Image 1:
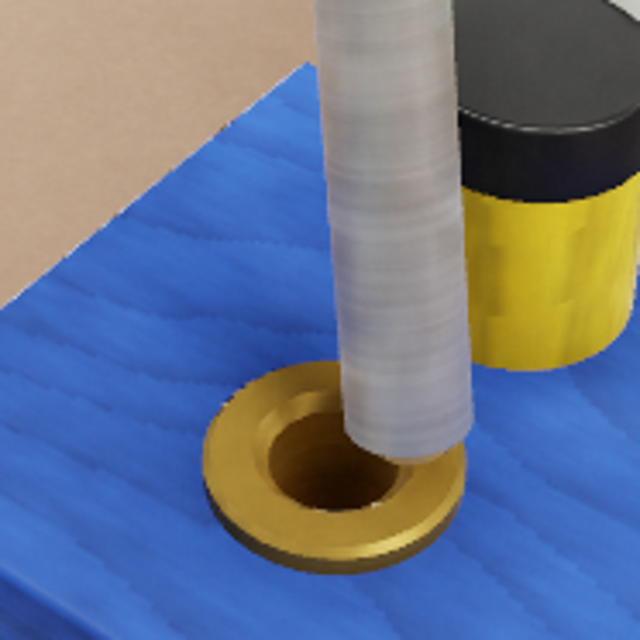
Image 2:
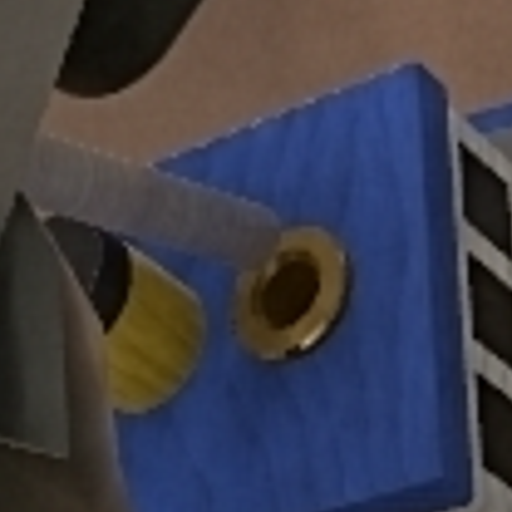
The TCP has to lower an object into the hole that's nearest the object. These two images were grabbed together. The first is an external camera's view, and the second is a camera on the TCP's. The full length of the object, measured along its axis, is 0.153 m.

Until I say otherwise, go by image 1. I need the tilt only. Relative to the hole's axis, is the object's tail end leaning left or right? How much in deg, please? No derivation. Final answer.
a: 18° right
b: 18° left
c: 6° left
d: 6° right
c
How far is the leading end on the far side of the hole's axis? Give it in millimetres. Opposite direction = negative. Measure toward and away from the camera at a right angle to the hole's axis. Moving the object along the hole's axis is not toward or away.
-2.2
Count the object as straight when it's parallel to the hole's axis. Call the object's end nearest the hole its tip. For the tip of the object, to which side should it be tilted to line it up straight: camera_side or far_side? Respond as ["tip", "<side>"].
["tip", "far_side"]
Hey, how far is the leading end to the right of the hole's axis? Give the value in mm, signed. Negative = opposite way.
4.8
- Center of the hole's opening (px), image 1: [334, 449]
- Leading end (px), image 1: [410, 444]
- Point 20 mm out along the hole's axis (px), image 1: [343, 213]
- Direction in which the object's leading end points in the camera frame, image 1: [0.07, 0.92, 0.37]
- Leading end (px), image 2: [265, 241]
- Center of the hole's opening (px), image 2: [285, 289]
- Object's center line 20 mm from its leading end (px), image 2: [152, 205]
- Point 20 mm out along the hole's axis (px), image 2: [188, 215]
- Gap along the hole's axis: 3.2 mm
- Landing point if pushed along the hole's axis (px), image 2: [280, 253]
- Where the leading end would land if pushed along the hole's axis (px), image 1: [408, 479]
